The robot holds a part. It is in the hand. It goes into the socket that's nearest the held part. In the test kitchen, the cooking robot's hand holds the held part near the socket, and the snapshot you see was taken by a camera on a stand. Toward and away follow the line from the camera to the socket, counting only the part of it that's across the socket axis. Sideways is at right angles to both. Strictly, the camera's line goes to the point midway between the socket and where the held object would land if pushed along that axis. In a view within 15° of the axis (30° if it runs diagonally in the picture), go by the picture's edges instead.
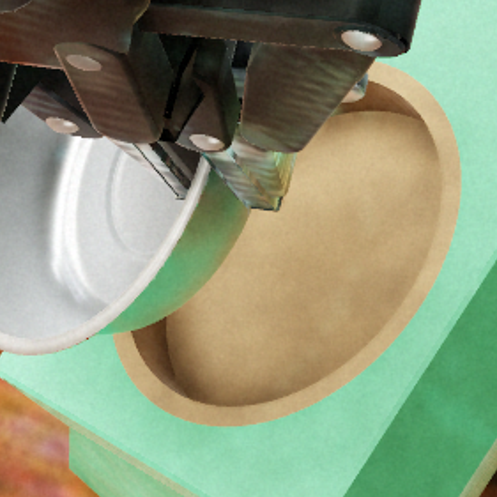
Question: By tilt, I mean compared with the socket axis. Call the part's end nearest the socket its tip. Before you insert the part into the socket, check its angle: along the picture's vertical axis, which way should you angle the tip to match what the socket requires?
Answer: Down
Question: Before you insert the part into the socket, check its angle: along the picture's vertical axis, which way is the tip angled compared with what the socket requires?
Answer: Up
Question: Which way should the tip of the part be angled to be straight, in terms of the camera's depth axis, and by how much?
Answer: Away from the camera, 3.8°
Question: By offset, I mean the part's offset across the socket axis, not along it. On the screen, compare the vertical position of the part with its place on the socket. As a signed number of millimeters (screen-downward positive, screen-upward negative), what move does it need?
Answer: -4 mm
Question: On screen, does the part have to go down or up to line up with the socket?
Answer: Up
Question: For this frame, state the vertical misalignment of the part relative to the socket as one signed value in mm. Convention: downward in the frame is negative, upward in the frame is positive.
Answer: -4 mm
